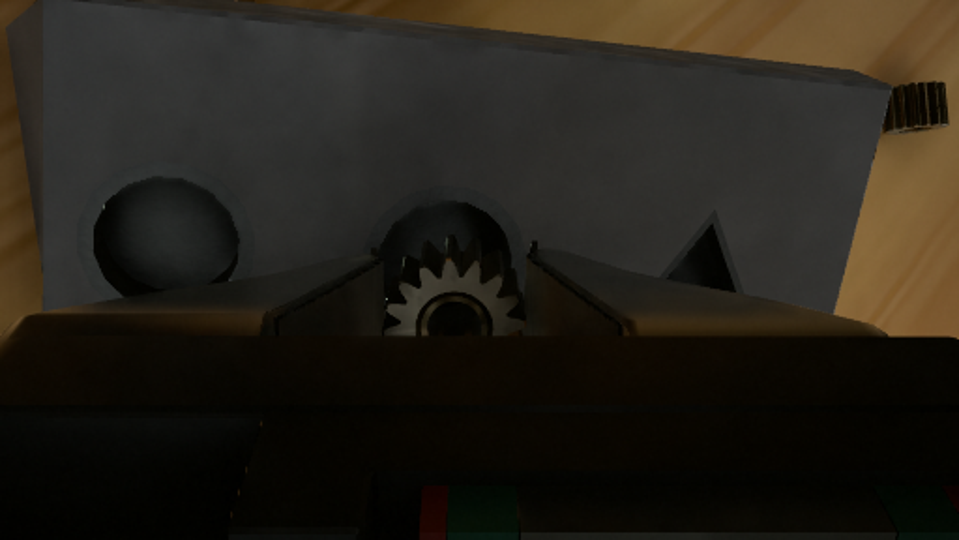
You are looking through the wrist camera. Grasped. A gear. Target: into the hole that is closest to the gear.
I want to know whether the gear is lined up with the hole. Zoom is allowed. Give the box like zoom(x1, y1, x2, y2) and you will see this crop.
zoom(320, 130, 560, 370)
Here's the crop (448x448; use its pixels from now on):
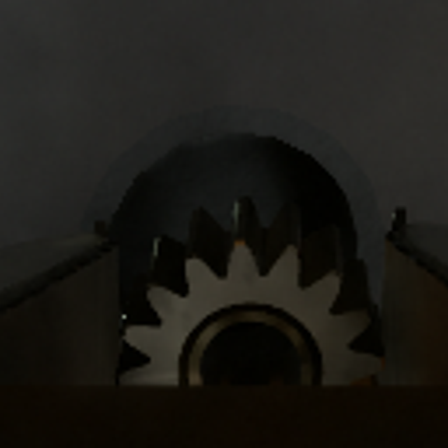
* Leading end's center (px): [253, 316]
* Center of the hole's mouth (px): [232, 253]
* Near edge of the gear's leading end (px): [216, 200]
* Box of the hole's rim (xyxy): [105, 132, 358, 369]
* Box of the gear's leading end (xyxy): [130, 197, 376, 432]
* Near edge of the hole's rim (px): [194, 139]
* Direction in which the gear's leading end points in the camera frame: [-0.01, -0.27, 0.96]
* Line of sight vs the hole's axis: 22°
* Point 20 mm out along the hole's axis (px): [265, 351]
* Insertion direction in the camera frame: [-0.15, -0.35, 0.92]
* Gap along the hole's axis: 13.3 mm
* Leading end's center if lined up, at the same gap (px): [253, 316]
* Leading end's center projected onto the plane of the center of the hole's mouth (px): [232, 254]

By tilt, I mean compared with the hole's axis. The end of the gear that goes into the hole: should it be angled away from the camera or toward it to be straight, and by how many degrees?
Toward the camera, 7°

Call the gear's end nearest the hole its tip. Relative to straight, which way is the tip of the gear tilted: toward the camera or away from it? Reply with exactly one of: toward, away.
away

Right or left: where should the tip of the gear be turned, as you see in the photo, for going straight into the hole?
left

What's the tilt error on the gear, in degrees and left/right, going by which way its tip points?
6° right
